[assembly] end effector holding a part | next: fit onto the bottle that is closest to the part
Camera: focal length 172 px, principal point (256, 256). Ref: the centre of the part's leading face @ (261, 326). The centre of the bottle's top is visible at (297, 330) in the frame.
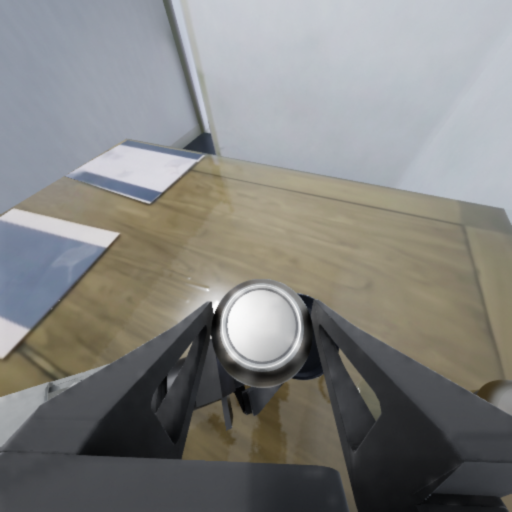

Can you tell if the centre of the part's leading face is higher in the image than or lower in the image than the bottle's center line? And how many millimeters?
0 mm
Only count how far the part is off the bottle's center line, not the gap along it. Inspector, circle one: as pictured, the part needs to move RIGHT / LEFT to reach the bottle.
Right
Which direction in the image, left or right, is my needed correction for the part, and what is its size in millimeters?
Right, 26 mm
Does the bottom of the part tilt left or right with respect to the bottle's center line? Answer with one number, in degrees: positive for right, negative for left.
-1
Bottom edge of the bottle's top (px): (303, 380)
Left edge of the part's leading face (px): (213, 326)
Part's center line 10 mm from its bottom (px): (261, 322)
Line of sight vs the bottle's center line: 13 degrees
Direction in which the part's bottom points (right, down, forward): [0.04, 0.56, 0.83]
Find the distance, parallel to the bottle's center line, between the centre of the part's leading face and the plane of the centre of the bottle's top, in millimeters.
Hard to tell when looking along the axis: about 14 to 29 mm. A side view would help.
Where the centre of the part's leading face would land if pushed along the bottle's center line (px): (262, 331)
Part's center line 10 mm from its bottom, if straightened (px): (261, 323)
